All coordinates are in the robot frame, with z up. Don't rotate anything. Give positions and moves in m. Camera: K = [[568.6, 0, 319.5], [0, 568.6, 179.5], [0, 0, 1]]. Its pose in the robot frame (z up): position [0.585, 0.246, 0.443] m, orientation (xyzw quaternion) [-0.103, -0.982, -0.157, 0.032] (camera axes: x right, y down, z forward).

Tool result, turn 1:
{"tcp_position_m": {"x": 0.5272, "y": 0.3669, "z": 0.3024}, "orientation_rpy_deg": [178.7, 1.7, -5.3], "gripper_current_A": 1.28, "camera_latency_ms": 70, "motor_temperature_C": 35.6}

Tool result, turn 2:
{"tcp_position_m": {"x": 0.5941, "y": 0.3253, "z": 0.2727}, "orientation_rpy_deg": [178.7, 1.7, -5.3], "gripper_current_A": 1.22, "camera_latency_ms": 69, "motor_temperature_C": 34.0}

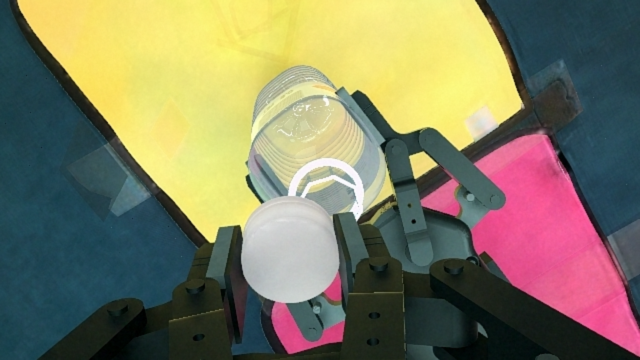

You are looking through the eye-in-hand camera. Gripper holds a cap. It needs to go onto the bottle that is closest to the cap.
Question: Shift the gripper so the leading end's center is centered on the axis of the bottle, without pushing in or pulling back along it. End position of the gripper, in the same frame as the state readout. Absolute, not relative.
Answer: {"x": 0.5772, "y": 0.3280, "z": 0.2727}

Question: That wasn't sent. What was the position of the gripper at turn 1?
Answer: {"x": 0.5272, "y": 0.3669, "z": 0.3024}

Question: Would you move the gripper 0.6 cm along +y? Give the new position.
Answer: {"x": 0.5941, "y": 0.3313, "z": 0.2727}
